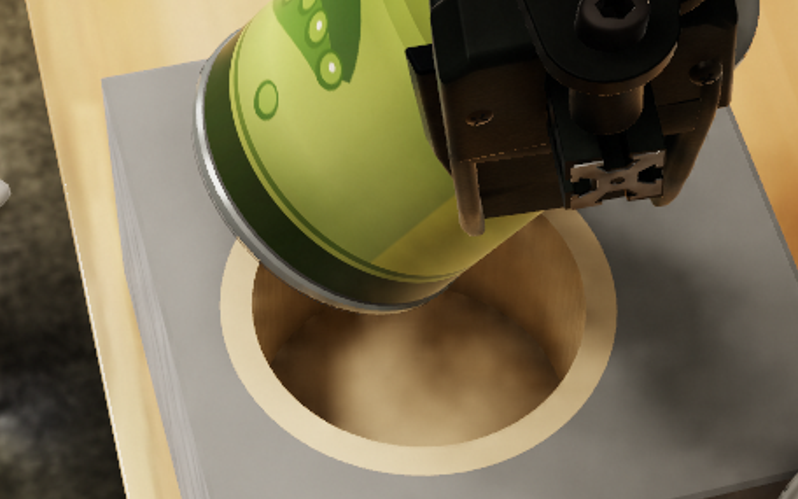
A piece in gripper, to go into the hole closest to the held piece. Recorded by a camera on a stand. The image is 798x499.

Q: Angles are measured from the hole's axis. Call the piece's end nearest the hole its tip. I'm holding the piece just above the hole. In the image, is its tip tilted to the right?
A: No
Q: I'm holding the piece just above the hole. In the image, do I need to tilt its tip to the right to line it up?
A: Yes
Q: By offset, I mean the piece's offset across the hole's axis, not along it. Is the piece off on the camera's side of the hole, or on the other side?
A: the other side
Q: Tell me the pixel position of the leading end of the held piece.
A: (332, 168)
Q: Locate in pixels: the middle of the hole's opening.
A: (419, 301)
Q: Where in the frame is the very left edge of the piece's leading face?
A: (189, 109)
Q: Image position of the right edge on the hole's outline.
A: (585, 307)
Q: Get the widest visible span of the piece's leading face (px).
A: 332
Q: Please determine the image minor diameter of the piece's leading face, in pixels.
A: 228
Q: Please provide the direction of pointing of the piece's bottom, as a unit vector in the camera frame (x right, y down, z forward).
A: [-0.60, 0.42, 0.68]
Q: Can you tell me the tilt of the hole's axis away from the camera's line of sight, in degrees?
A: 33
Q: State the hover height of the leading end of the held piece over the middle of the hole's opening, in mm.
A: 16.3
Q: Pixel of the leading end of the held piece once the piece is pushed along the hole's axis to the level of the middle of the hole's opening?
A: (332, 237)
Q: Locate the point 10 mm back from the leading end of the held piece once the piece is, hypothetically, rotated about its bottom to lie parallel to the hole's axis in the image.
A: (333, 122)
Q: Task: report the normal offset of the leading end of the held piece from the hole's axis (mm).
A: 15.7
